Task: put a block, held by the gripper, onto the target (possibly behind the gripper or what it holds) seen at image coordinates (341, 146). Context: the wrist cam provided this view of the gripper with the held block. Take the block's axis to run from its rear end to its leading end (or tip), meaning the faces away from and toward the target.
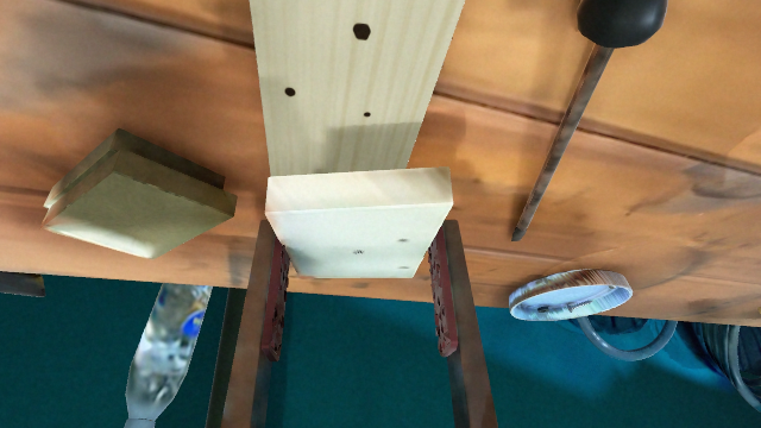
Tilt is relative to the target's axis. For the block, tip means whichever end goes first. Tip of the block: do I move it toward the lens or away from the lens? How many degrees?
Away from the lens, 8°

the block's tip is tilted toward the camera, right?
yes

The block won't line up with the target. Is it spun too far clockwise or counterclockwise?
It's spun 6° too far counterclockwise.

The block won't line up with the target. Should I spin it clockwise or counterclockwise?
Spin it 6° clockwise.

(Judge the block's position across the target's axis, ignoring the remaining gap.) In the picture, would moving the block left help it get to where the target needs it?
Yes

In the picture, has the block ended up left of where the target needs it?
No

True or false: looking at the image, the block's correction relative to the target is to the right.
False
